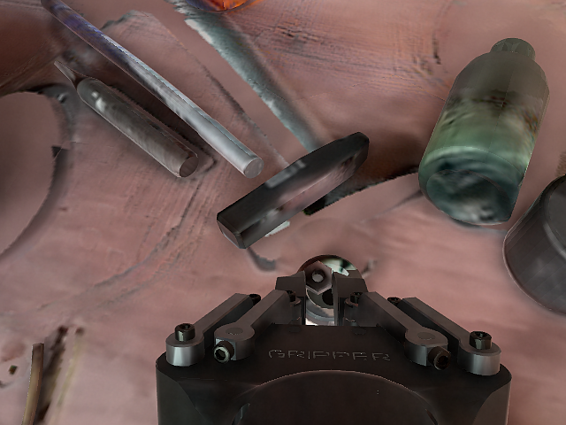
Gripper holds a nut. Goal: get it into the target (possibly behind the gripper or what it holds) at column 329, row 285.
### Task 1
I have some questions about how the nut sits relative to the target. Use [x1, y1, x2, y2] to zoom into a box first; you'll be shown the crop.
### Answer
[250, 250, 370, 370]
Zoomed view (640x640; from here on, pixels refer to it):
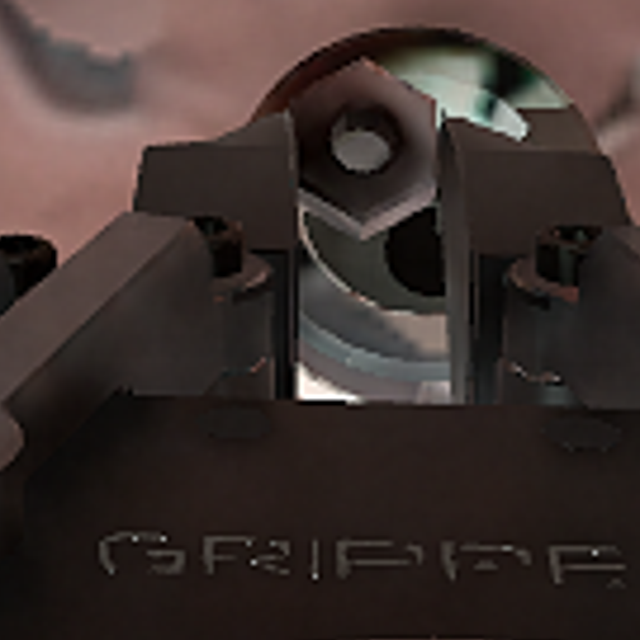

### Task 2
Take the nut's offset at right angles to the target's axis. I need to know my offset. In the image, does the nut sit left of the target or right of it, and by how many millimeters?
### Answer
Left of it, 6.3 mm

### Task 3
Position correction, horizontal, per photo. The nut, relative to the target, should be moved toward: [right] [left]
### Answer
Right

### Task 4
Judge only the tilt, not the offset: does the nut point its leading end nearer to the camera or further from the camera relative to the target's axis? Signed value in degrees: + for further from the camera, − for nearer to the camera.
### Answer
10

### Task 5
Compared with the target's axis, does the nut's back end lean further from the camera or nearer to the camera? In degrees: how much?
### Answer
10° nearer

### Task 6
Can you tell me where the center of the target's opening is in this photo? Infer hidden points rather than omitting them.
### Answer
[422, 191]

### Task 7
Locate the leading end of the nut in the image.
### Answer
[360, 161]

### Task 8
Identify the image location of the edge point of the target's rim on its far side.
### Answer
[435, 76]

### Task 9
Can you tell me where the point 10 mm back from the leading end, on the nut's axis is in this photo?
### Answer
[363, 138]

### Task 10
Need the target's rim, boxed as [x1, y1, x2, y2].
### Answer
[294, 75, 551, 313]

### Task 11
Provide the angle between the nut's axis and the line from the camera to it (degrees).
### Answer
13

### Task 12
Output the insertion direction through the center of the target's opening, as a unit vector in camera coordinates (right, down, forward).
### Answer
[0.03, 0.52, 0.86]

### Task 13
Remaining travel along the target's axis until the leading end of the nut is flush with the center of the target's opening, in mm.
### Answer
6.4 mm

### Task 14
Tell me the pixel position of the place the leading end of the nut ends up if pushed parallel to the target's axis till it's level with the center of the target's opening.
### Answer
[358, 186]

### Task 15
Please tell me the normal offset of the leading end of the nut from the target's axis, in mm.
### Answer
6.3
